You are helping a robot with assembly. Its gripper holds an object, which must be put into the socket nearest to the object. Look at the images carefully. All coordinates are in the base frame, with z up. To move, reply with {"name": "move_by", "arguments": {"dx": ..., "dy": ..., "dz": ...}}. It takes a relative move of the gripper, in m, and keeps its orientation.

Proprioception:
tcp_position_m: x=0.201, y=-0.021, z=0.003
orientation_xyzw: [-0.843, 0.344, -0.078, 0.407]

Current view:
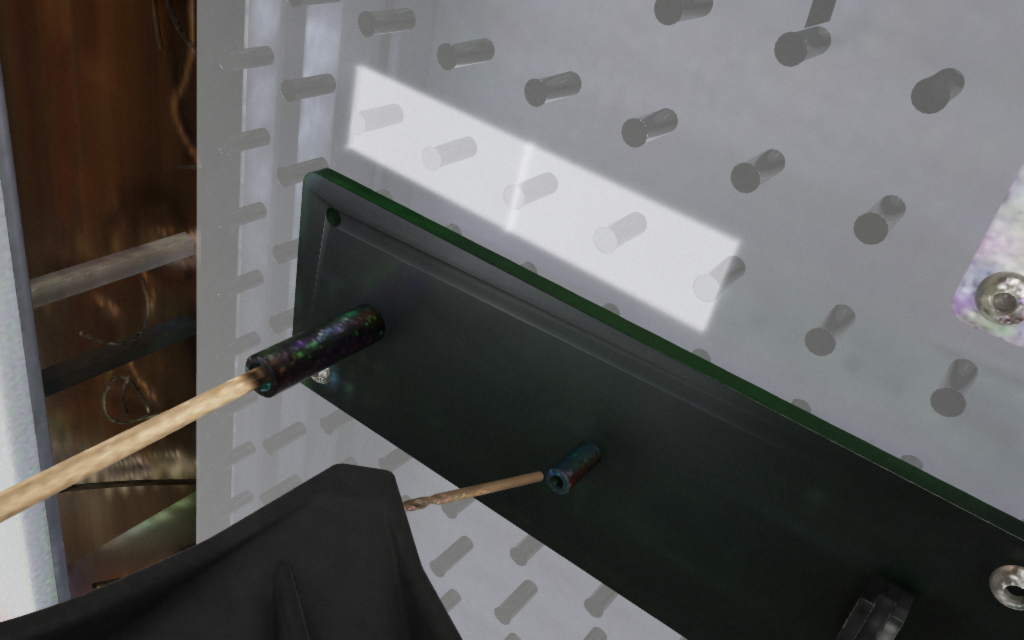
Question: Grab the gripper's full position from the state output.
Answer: x=0.201, y=-0.021, z=0.003
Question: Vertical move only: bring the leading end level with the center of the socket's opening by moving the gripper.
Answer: {"name": "move_by", "arguments": {"dx": 0.000, "dy": 0.000, "dz": -0.002}}
